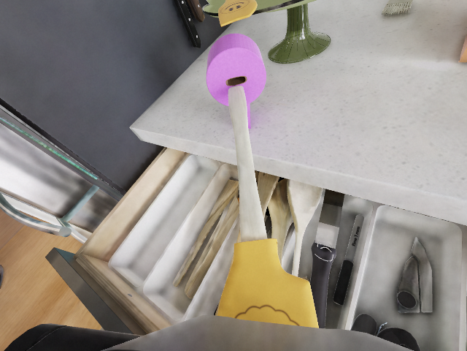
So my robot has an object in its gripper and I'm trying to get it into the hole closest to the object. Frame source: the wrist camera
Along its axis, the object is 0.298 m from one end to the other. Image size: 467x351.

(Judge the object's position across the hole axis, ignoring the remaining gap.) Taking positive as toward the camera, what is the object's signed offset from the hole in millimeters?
-3 mm

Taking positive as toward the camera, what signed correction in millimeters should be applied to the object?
+3 mm

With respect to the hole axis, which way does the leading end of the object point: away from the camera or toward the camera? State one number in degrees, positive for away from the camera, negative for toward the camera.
-4

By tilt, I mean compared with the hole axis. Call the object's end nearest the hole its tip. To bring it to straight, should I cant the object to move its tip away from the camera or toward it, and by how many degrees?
Tip away from the camera, 4°
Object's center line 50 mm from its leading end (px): (238, 115)
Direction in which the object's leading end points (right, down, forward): [-0.06, -0.83, 0.55]
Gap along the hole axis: 9 mm
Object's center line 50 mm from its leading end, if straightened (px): (238, 112)
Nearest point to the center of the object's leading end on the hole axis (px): (236, 84)
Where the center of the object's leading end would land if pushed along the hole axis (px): (235, 83)
